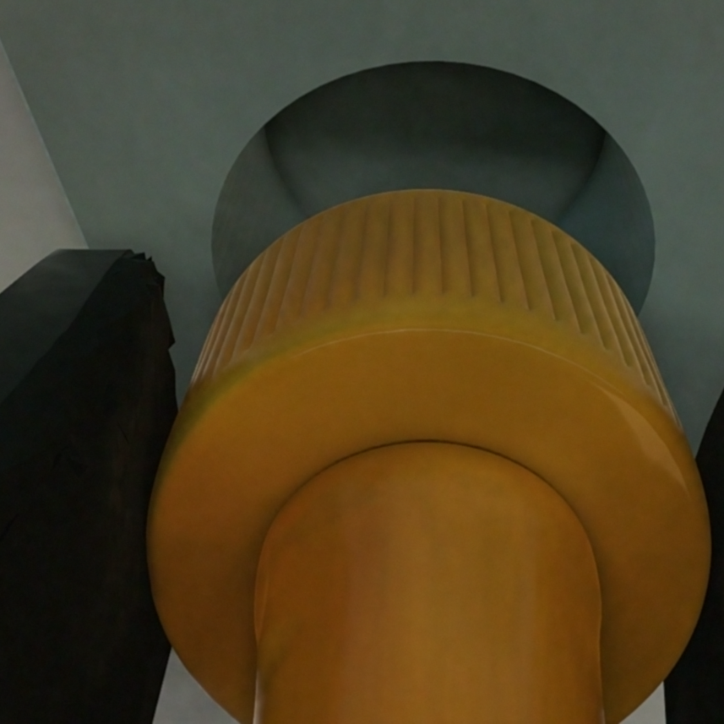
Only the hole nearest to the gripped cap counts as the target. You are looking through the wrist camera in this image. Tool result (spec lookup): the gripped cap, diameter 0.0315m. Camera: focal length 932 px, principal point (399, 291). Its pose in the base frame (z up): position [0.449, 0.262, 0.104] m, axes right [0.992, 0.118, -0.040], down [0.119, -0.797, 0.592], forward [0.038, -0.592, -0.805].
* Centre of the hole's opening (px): (430, 270)
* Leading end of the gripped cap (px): (424, 400)
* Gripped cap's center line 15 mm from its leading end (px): (425, 525)
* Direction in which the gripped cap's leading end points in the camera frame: [0.02, -0.36, 0.93]
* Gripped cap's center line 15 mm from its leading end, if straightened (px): (420, 577)
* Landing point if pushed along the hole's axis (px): (428, 269)
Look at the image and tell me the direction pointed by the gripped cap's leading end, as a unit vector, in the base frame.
[0.01, -0.26, -0.96]
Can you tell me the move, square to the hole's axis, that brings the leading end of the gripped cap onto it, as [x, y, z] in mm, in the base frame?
[0.2, 0.0, 0.0]
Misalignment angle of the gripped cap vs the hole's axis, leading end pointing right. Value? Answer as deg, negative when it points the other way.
-1
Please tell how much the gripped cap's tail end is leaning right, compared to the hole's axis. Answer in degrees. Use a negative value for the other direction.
1
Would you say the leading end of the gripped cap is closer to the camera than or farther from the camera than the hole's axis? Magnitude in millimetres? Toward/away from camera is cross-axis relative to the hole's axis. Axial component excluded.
0.0 mm
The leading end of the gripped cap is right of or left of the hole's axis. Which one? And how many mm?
0.2 mm left
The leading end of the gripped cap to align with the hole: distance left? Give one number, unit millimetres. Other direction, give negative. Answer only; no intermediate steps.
-0.2
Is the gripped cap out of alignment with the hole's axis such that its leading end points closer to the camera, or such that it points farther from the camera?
Farther
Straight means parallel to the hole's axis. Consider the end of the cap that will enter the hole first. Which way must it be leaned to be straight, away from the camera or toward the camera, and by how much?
Toward the camera, 15°
